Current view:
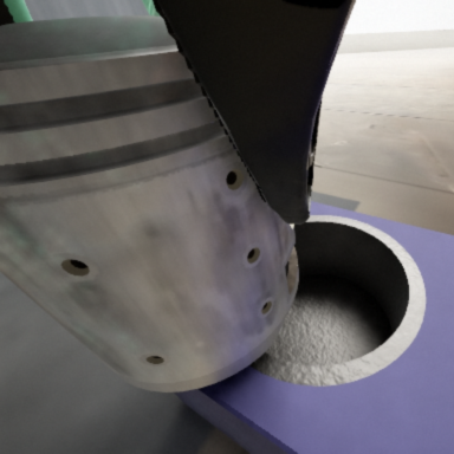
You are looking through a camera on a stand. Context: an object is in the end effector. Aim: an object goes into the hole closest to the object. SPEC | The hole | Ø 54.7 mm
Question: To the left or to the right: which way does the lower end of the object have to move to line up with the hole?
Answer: Right
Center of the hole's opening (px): [316, 274]
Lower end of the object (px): [207, 289]
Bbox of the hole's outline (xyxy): [227, 221, 409, 365]
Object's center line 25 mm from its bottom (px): [176, 220]
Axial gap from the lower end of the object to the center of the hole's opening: 3 mm
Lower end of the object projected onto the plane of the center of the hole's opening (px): [210, 295]
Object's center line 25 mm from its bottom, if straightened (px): [176, 220]
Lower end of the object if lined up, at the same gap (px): [315, 268]
